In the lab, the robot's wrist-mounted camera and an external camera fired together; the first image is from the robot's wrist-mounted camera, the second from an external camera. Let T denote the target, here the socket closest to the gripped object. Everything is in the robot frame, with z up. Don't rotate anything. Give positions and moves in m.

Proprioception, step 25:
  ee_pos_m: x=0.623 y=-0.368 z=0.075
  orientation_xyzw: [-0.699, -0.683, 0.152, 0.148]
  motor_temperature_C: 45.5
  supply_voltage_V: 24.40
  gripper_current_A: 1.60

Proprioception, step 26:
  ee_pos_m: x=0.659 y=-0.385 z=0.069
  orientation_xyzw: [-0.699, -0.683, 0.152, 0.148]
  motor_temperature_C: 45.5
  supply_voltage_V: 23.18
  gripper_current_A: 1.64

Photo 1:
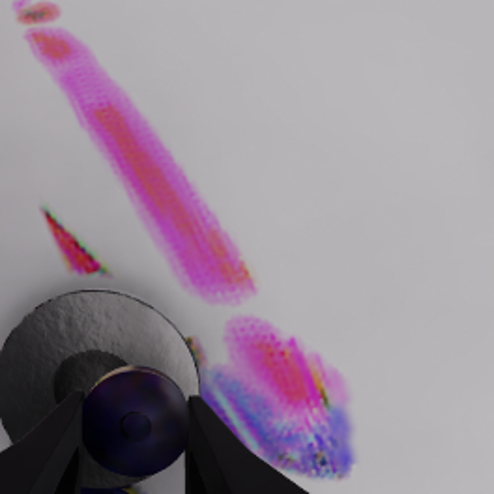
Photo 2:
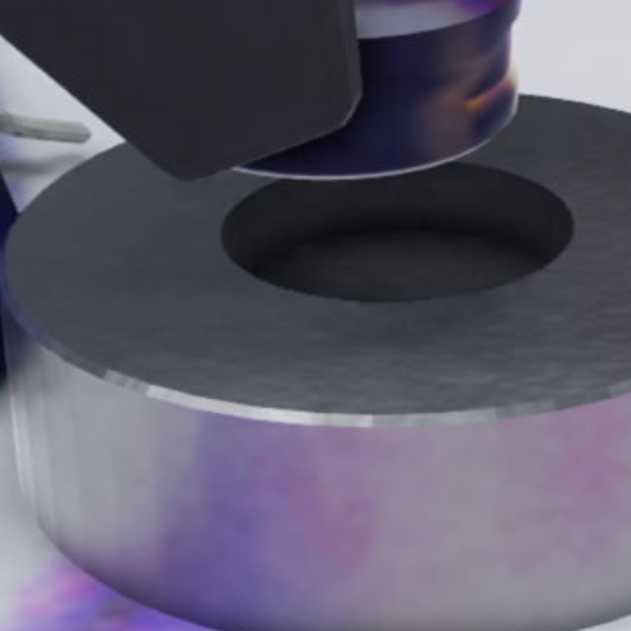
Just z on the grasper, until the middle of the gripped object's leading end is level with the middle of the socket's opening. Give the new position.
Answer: x=0.659 y=-0.385 z=0.054
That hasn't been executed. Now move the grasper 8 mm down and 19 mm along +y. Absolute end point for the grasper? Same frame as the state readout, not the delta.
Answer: x=0.659 y=-0.366 z=0.061
